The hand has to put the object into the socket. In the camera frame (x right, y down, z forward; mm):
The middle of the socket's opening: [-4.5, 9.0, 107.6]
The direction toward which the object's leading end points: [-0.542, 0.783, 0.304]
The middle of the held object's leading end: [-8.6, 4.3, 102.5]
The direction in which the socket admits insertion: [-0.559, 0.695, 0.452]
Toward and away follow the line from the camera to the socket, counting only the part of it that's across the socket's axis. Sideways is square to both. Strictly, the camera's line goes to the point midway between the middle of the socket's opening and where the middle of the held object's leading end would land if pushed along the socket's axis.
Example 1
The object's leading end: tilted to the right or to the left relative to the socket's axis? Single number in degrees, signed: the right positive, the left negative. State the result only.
4

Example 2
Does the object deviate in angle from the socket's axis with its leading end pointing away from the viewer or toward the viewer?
Toward

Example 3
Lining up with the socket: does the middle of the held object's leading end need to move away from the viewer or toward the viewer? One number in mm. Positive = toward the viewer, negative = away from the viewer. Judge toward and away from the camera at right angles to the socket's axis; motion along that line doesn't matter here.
-4

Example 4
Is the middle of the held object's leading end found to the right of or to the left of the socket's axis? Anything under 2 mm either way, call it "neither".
Left
